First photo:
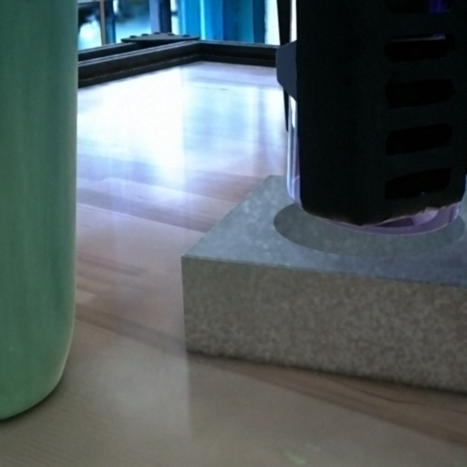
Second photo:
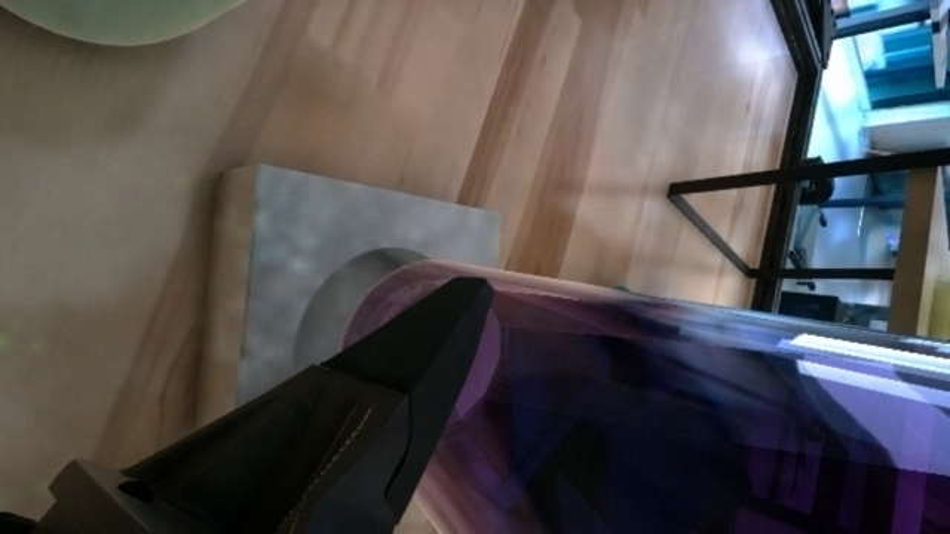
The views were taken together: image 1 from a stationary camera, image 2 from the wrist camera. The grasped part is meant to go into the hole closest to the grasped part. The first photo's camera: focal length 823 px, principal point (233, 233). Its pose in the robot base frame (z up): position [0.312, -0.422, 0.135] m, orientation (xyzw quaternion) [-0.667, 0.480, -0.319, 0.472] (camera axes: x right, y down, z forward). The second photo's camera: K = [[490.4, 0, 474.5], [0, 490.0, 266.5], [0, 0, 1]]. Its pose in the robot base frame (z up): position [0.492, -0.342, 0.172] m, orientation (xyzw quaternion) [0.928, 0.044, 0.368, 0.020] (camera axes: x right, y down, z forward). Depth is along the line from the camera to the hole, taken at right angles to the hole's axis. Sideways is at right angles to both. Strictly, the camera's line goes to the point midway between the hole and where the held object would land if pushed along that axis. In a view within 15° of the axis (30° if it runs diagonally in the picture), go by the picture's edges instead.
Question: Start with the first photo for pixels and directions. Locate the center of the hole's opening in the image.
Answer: (367, 221)

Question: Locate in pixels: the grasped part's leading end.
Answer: (372, 198)

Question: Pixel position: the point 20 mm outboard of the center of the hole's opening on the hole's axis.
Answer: (369, 166)

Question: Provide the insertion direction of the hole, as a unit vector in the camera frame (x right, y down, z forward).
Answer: [0.03, 0.94, 0.35]

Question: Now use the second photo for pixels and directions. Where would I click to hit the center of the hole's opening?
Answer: (390, 346)

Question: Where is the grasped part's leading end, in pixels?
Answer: (422, 348)

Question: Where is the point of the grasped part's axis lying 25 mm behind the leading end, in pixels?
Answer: (466, 374)

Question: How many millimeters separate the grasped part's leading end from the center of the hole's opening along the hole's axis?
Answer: 5.7 mm

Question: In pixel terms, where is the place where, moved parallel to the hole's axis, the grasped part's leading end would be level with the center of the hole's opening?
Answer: (412, 345)

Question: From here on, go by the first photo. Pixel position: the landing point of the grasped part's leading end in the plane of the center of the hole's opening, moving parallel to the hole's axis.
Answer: (371, 213)

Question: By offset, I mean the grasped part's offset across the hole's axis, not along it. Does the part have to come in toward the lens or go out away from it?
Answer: in

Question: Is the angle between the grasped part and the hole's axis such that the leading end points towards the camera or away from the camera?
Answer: Away

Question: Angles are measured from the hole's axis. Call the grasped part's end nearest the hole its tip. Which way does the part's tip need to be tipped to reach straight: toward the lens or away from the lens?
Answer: Toward the lens, by 5°.

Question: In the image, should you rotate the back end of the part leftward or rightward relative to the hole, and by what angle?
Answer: Leftward, 6°
